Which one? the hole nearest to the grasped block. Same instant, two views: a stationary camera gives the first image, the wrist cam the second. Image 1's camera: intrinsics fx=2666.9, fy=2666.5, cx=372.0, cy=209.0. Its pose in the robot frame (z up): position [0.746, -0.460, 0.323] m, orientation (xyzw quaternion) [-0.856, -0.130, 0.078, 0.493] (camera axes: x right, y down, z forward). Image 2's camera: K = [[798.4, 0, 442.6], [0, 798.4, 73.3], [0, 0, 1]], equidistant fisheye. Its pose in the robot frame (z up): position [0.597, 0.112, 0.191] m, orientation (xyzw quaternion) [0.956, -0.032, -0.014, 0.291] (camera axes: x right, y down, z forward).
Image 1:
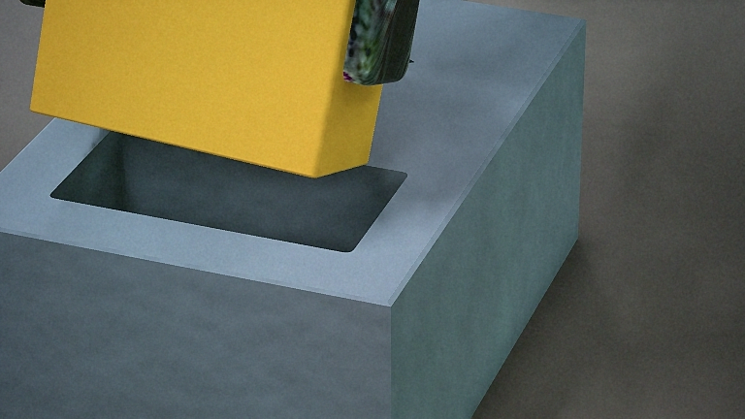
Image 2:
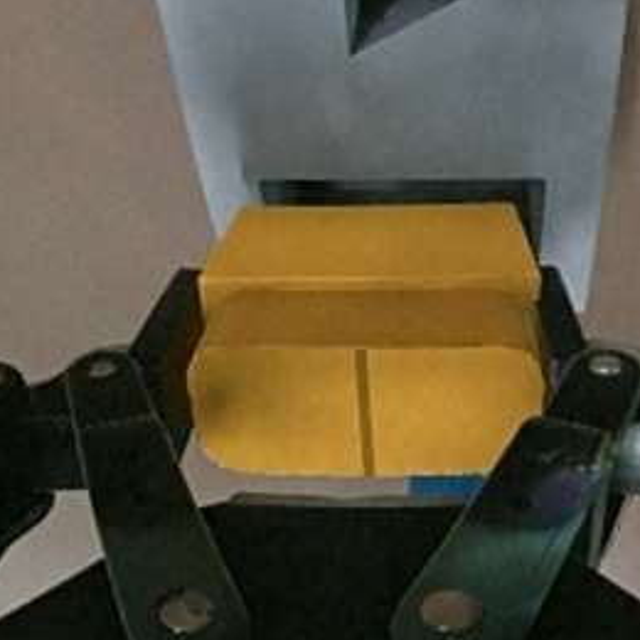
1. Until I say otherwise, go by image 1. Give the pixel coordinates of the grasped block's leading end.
(200, 137)
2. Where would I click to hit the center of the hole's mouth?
(229, 185)
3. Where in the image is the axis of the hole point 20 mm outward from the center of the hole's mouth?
(226, 97)
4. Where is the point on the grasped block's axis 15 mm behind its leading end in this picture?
(212, 64)
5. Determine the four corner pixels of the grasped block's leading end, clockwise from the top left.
(26, 111), (94, 100), (369, 163), (315, 178)
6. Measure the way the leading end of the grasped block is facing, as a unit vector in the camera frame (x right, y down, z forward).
[-0.17, 0.97, 0.17]
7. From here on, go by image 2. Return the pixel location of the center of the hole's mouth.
(404, 233)
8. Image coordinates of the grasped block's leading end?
(377, 269)
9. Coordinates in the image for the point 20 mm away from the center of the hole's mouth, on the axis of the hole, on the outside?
(400, 298)
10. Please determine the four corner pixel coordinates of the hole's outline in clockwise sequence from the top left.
(257, 179), (546, 178), (538, 279), (280, 279)
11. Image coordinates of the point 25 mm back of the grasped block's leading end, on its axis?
(373, 322)
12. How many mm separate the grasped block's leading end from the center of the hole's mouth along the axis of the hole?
10.4 mm
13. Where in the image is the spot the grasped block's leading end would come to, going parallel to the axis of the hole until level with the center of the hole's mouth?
(380, 237)
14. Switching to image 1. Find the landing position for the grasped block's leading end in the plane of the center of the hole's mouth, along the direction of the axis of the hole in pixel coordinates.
(202, 183)
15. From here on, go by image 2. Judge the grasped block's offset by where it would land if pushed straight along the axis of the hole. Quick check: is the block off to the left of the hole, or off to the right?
It's off to the left.
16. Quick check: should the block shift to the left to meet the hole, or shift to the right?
It should shift to the right.
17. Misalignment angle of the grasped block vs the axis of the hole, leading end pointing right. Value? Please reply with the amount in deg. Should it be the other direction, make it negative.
0
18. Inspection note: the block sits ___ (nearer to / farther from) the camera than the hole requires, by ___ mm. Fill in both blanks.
Farther from, 1.8 mm
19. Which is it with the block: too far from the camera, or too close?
Too far from the camera, 1.8 mm.
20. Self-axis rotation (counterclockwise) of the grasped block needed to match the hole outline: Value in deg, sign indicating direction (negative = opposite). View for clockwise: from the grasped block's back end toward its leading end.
1
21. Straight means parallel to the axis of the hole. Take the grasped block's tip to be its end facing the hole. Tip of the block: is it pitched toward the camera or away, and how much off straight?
Away, 22°
